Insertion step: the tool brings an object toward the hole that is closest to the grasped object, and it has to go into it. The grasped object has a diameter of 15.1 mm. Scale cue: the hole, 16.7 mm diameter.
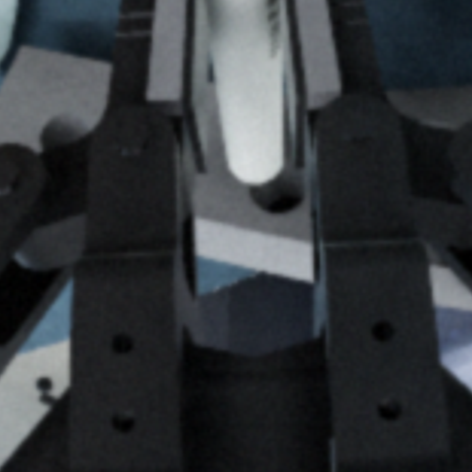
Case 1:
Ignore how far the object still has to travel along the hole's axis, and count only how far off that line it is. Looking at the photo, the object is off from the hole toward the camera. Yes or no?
No
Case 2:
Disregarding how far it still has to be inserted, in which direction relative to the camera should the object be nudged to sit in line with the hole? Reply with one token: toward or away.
toward
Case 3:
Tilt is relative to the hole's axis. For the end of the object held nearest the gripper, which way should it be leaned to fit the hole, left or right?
left
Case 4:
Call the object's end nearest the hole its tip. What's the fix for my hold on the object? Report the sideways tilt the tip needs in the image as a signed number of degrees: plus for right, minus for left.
7°
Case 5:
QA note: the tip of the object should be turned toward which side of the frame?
Right
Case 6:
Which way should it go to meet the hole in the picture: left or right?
Right
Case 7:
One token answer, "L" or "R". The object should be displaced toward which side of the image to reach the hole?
R
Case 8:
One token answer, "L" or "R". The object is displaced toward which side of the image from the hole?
L
